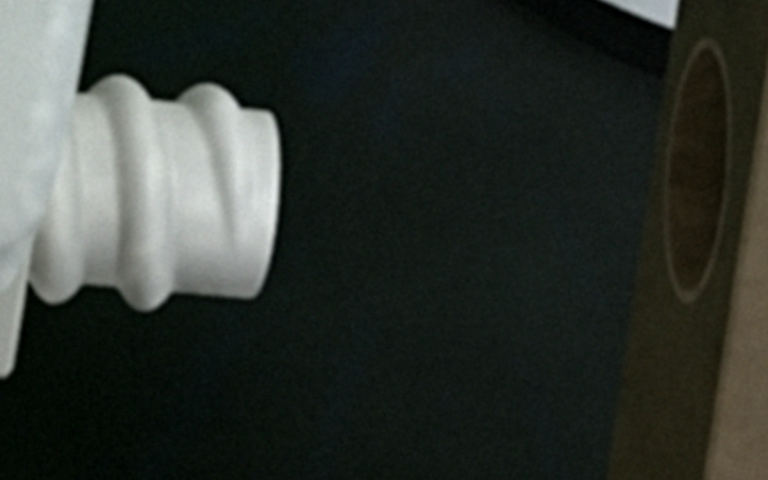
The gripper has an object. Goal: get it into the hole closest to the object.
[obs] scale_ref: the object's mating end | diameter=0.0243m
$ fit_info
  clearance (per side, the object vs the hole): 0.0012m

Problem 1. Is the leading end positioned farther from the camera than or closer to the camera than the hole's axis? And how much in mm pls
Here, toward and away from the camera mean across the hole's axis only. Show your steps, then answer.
Leading end at (260, 204), hole at (696, 170)
Gap along the axis ≈ 47.7 mm
Pushed straight in, it lands at (697, 239)
Its miss has a component of 6.6 px closer to the camera
Scale that way ≈ 2.19 px/mm
Offset = 6.6 / 2.19 = 3.0 mm
Answer: 3.0 mm closer
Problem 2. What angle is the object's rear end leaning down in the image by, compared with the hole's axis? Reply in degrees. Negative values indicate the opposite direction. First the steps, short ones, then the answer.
Leading end at (260, 204)
20 mm back along its center line: (73, 187)
If it were straight, that would be at (72, 189)
The difference has a component of 2.2 px up in the image
At about 9.53 px/mm, that's 2.2 / 9.53 = 0.2 mm
Its rear end leans asin(0.2 / 20) = 1° that way, so its leading end points down in the image
Answer: -1
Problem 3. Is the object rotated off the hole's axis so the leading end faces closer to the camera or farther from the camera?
farther
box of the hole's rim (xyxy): [667, 47, 727, 292]
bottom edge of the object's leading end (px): (251, 297)
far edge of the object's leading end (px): (244, 202)
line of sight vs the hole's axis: 76°
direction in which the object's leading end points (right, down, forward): [0.97, 0.09, 0.21]
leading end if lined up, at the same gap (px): (262, 134)
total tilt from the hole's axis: 3°
